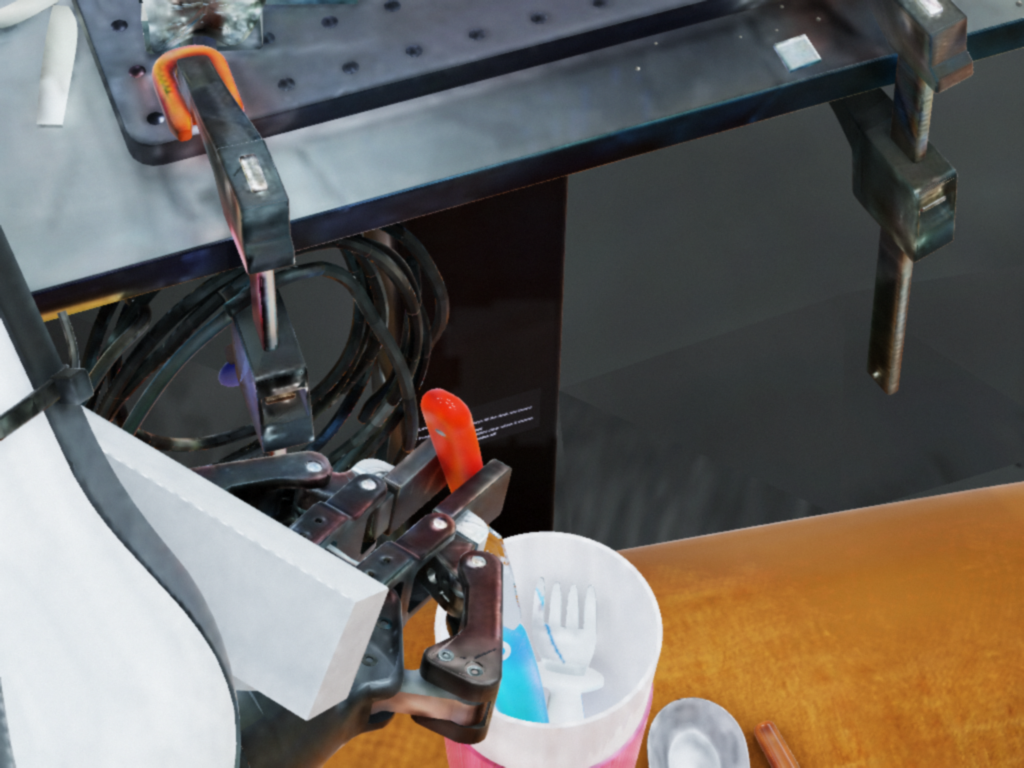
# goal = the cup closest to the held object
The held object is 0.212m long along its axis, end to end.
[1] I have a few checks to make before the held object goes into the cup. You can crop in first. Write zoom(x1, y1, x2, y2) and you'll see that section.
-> zoom(250, 268, 750, 768)
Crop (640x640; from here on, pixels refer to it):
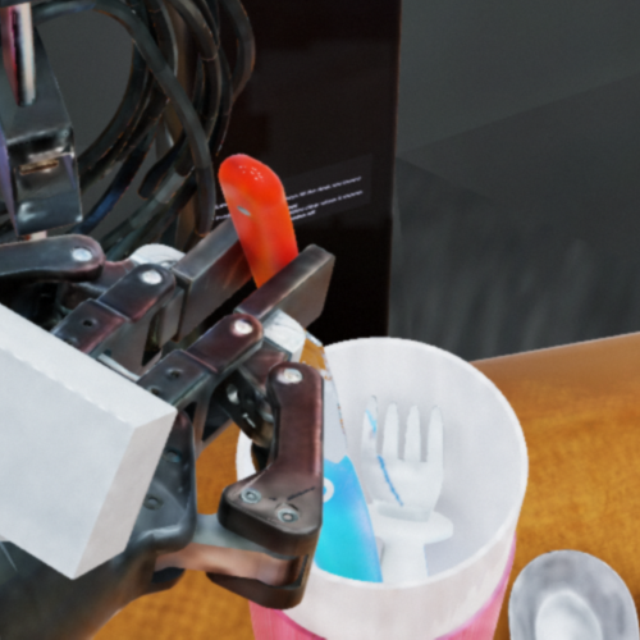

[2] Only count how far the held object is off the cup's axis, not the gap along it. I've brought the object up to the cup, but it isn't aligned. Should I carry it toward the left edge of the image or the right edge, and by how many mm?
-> The right edge, 15.6 mm

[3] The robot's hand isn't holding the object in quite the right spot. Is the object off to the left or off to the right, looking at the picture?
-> It's off to the left.

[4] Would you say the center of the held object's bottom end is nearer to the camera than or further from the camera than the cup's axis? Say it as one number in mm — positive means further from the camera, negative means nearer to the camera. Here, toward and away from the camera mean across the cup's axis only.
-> -5.1

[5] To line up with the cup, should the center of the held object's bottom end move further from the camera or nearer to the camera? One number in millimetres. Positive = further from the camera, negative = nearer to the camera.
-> 5.1

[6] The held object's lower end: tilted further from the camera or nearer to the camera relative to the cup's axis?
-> Further

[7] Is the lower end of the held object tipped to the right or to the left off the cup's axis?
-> Right
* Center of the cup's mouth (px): x=382, y=460
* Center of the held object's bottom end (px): x=331, y=460
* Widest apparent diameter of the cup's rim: 277 px
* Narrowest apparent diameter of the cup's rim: 237 px
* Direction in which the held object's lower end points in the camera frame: [0.10, 0.42, 0.90]
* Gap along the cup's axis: 7.7 mm
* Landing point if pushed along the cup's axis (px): x=330, y=473
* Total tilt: 13 degrees
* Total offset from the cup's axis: 16.4 mm
